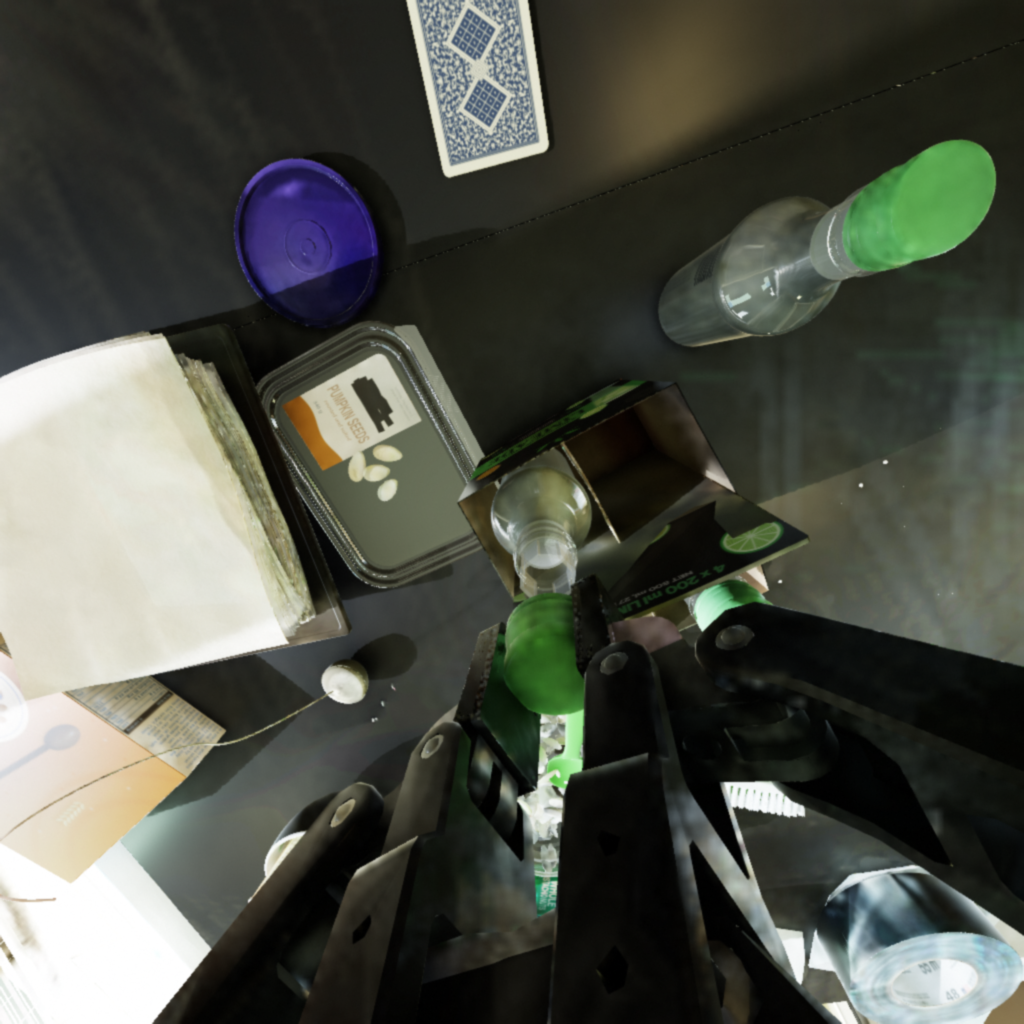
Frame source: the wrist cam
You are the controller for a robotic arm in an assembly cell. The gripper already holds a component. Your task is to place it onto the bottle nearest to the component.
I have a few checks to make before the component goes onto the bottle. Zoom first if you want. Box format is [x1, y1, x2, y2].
[450, 540, 670, 760]
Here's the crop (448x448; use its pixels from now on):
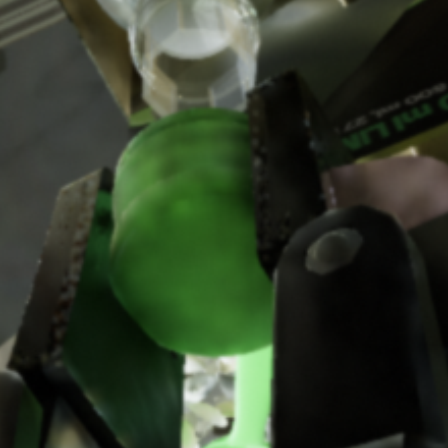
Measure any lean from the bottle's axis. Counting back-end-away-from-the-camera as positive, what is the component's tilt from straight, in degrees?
4 degrees
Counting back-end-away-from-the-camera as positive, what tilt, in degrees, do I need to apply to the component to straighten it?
-4 degrees
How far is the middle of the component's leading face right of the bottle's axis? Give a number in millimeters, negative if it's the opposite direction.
-0.4
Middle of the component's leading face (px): (207, 184)
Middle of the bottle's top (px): (198, 80)
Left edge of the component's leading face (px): (115, 192)
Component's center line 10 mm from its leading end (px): (213, 236)
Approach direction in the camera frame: [0.03, -0.31, 0.95]
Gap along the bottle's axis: 30.2 mm
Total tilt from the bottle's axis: 4°
